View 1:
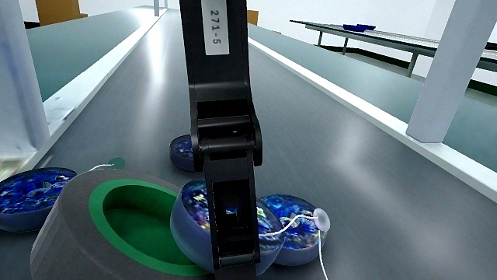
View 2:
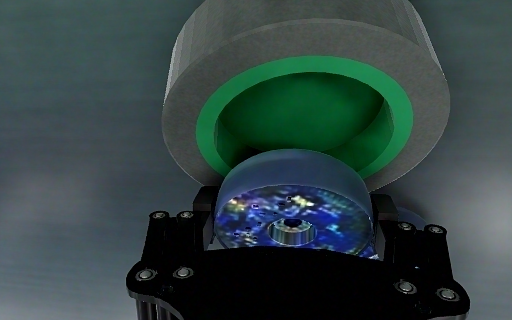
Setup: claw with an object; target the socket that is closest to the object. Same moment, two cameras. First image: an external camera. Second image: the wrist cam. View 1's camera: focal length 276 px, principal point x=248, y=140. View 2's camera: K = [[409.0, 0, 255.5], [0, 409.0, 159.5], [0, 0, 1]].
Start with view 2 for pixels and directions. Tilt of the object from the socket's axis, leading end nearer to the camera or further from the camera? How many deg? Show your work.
Leading end at x=293, y=195
20 mm back along its center line: x=292, y=234
If it were straight, that would be at x=296, y=237
The difference has a component of 2.7 px nearer to the camera
At about 1.06 px/mm, that's 2.7 / 1.06 = 2.5 mm
Its back end leans asin(2.5 / 20) = 7° that way, so its leading end points further from the camera
Answer: Further, 7 degrees
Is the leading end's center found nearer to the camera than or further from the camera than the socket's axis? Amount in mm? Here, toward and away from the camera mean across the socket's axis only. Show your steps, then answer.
View 2: leading end at x=293, y=195, socket at x=302, y=139
View 1: leading end at x=220, y=238, socket at x=164, y=219
Let g be the gap along the axis, d the offset away from view 2's camera, and s the offset to the right in view 2
s ≈ -5.6 mm
In view 2 it looks 23.9 mm out along the axis: 0.78 g + 0.62 d + 0.01 s = 23.9
In view 1 it looks 33.5 mm across the axis (right is positive): 0.96 d - 0.27 s = 33.5
Solving: g = 4.2 mm, d = 33.3 mm
Answer: Further, 33.3 mm
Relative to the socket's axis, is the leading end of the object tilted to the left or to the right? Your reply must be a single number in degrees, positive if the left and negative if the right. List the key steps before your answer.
Leading end at x=293, y=195
20 mm back along its center line: x=292, y=234
If it were straight, that would be at x=296, y=237
The difference has a component of 3.7 px to the left
At about 2.45 px/mm, that's 3.7 / 2.45 = 1.5 mm
Its back end leans asin(1.5 / 20) = 4° that way, so its leading end points to the right
Answer: -4
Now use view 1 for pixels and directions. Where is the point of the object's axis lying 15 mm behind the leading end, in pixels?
x=230, y=217
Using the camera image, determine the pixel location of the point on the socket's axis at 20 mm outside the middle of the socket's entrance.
x=181, y=190
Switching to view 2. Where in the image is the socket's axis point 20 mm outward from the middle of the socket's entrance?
x=306, y=184
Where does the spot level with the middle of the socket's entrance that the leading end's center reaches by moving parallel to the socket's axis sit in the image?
x=292, y=186
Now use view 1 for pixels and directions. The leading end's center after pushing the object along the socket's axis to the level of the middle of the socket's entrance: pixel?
x=216, y=243
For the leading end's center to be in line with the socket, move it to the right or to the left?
Left
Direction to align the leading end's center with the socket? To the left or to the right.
Left
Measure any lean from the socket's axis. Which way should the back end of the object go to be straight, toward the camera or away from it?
Away from the camera, by 7°.
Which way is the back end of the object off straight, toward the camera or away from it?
Toward the camera, by 7°.
